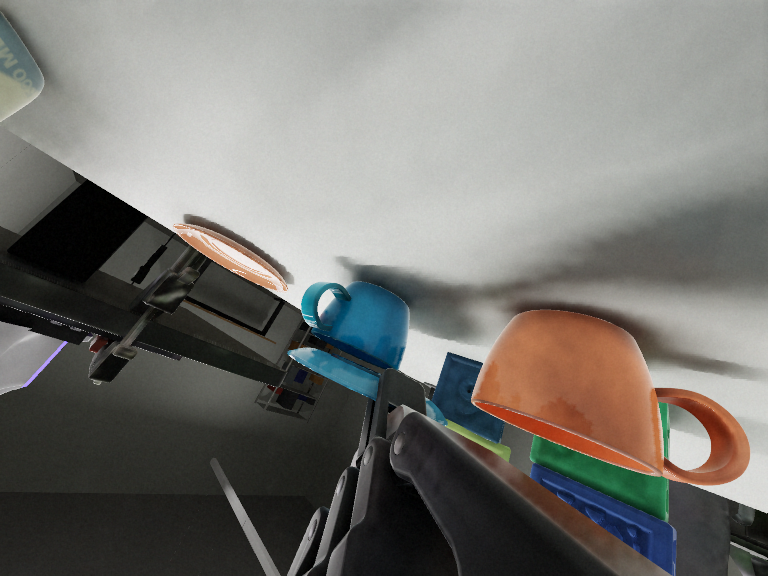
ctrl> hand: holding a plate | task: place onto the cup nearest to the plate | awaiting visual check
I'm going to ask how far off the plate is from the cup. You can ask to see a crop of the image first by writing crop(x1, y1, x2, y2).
crop(240, 250, 480, 490)
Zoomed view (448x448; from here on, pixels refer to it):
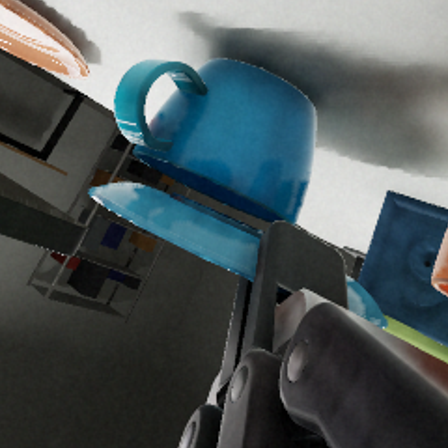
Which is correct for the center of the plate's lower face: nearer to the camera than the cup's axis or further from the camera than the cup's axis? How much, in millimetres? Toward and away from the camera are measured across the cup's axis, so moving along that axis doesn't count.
Unclear from this view: probably between 15 mm nearer and 11 mm further. I'd look again from closer, or from another side.
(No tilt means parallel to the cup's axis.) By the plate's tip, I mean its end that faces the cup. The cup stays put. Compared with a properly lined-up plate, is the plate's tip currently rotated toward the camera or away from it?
The tip is rotated 4° toward the camera.
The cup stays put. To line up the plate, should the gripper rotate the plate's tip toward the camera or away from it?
Rotate the tip 4° away from the camera.
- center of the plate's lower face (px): (247, 225)
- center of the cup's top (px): (212, 191)
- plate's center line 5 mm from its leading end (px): (240, 240)
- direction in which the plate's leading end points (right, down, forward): [0.39, -0.88, 0.28]
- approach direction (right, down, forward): [0.40, -0.85, 0.34]
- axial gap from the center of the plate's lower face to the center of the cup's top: 5 mm
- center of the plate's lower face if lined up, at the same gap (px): (205, 206)
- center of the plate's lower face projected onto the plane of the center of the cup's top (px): (253, 209)
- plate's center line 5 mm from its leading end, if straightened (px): (240, 240)
